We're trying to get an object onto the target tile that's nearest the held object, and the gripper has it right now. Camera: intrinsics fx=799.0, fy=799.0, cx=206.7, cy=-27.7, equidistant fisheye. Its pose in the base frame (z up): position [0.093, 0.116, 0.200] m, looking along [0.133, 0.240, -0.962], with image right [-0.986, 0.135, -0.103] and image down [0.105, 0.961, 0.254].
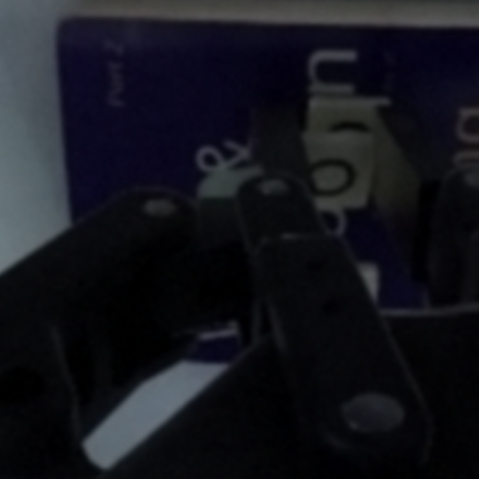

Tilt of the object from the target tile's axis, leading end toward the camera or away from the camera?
Toward
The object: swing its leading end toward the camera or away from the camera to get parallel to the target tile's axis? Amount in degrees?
Away, 11°
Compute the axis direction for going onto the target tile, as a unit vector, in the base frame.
[0.00, 0.00, -1.00]
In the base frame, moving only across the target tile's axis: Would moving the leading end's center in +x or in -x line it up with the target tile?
-x
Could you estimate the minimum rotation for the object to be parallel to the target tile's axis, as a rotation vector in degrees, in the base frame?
[11, 5, 0]
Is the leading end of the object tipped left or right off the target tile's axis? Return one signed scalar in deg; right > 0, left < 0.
-4
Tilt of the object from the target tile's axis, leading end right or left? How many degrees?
Left, 4°
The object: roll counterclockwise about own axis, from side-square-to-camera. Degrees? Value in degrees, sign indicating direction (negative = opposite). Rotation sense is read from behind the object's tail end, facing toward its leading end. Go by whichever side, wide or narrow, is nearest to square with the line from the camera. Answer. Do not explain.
-15
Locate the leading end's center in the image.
(326, 165)
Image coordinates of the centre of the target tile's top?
(349, 141)
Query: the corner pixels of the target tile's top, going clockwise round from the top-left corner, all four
(309, 102), (394, 104), (386, 178), (305, 177)
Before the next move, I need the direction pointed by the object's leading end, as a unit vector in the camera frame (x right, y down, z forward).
[0.00, -0.42, 0.91]
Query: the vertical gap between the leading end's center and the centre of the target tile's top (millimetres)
9.2 mm
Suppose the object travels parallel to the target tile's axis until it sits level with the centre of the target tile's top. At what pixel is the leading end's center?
(325, 146)
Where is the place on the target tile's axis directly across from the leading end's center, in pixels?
(351, 160)
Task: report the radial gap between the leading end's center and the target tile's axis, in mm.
5.6 mm
